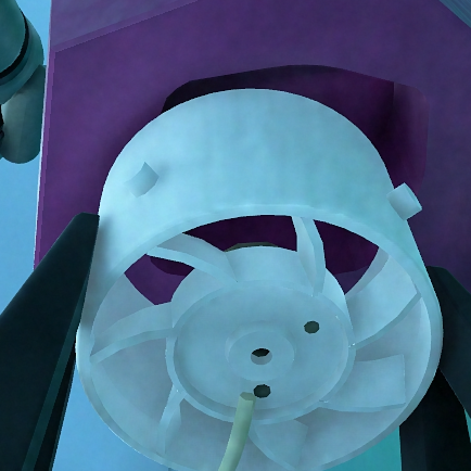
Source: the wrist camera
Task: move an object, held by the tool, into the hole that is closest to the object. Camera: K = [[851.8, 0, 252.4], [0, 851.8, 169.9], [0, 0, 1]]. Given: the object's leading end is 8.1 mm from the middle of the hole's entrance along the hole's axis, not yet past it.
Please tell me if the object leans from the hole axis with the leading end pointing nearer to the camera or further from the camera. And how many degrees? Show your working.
If it were straight, the object would be seen about 46° from end-on
It's seen about 33° from end-on
Its back end leans 46 - 33 = 13° nearer to the camera, so its leading end points further from the camera
So: 13° further

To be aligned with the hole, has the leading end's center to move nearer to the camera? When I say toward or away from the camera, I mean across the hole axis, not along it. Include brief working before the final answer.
Leading end at (248, 223), hole at (283, 187)
Gap along the axis ≈ 8.1 mm
Pushed straight in, it lands at (241, 191)
Its miss has a component of 5.7 px nearer to the camera
Scale that way ≈ 4.08 px/mm
Offset = 5.7 / 4.08 = 1.4 mm
So: No

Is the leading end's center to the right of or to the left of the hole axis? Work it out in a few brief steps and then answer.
Leading end at (248, 223), hole at (283, 187)
Gap along the axis ≈ 8.1 mm
Pushed straight in, it lands at (241, 191)
Its miss has a component of 41.8 px to the left
Scale that way ≈ 5.63 px/mm
Offset = 41.8 / 5.63 = 7.4 mm
So: Left

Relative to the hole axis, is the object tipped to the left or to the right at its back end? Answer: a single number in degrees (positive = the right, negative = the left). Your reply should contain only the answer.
-3
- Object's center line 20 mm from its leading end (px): (255, 296)
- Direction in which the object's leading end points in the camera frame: [-0.06, -0.49, 0.87]
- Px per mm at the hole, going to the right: 5.6
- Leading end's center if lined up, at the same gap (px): (291, 218)
